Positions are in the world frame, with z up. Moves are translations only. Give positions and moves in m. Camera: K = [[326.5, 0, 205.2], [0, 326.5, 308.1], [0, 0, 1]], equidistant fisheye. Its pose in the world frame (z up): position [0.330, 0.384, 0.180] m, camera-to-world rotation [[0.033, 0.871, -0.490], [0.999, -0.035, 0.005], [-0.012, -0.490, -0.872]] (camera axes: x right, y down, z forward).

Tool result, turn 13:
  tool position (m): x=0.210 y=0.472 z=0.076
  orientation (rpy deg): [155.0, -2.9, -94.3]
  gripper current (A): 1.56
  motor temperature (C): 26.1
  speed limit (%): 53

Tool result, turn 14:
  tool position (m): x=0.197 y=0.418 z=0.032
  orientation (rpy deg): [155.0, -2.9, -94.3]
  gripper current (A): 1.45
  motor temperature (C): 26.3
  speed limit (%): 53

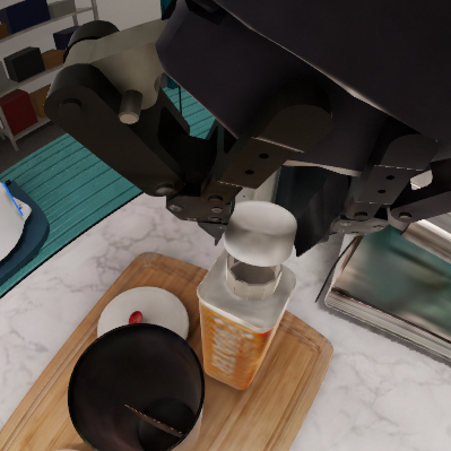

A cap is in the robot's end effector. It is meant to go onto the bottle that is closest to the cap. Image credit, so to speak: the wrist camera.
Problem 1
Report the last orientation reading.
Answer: [155.0, -2.9, -94.3]
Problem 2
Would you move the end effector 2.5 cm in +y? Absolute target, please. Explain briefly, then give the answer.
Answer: Now at x=0.197 y=0.418 z=0.032
Move by x=0.000 y=0.025 z=0.000
x: 0.197 + 0.000 = 0.197
y: 0.418 + 0.025 = 0.443
z: 0.032 + 0.000 = 0.032
Final answer: x=0.197 y=0.443 z=0.032
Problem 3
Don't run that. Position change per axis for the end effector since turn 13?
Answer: x=-0.013 y=-0.054 z=-0.044
